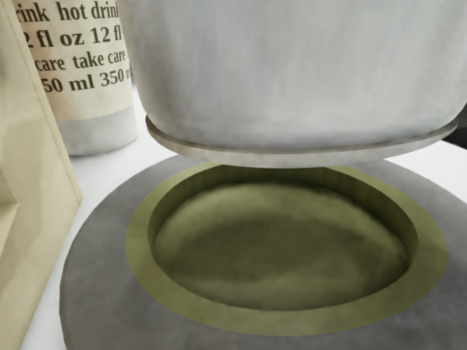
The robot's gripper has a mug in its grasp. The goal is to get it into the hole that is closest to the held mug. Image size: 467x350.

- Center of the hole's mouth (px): [274, 212]
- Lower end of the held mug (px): [288, 109]
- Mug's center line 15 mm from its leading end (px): [291, 55]
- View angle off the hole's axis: 52°
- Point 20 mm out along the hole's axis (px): [276, 161]
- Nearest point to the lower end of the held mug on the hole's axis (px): [278, 115]
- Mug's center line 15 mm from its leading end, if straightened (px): [292, 55]
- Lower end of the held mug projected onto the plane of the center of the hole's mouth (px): [282, 203]

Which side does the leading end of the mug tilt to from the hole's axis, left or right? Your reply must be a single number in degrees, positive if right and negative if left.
+1

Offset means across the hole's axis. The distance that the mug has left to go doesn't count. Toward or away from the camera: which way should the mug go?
Toward the camera

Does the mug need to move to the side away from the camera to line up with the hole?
No

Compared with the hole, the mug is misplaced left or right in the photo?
Right

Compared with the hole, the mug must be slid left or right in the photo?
Left

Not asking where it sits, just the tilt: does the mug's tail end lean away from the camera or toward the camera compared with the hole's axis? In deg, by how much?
1° toward
